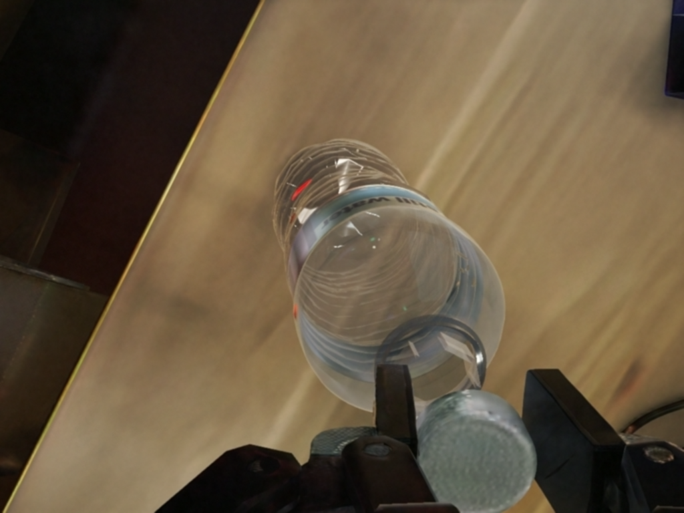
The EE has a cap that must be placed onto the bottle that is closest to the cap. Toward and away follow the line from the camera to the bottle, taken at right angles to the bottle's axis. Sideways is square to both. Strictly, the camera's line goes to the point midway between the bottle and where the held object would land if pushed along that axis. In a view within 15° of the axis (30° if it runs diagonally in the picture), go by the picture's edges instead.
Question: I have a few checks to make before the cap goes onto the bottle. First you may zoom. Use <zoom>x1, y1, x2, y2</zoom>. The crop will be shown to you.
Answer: <zoom>350, 253, 610, 513</zoom>
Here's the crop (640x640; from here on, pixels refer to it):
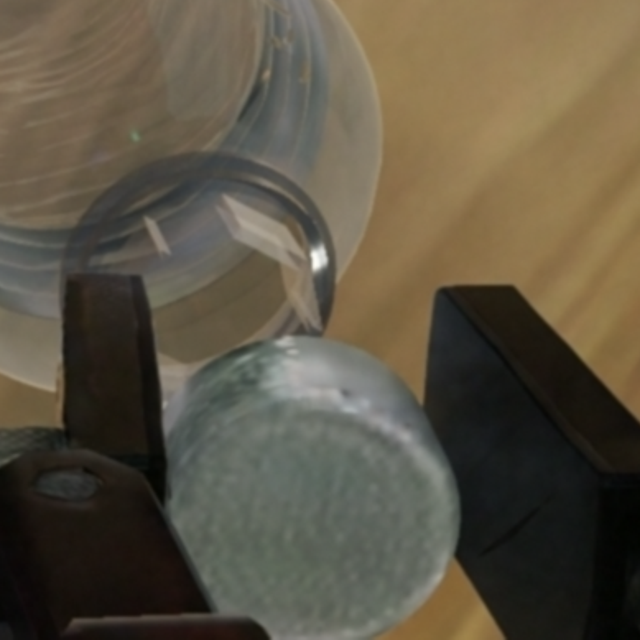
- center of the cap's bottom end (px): (289, 464)
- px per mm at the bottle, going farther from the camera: 8.7
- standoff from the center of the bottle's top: 20.9 mm
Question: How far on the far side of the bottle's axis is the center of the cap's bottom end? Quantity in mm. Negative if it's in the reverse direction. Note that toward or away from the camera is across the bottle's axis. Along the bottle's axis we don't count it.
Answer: 3.0
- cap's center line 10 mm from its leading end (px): (311, 532)
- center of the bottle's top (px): (220, 324)
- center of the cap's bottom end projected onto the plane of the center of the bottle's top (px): (230, 348)
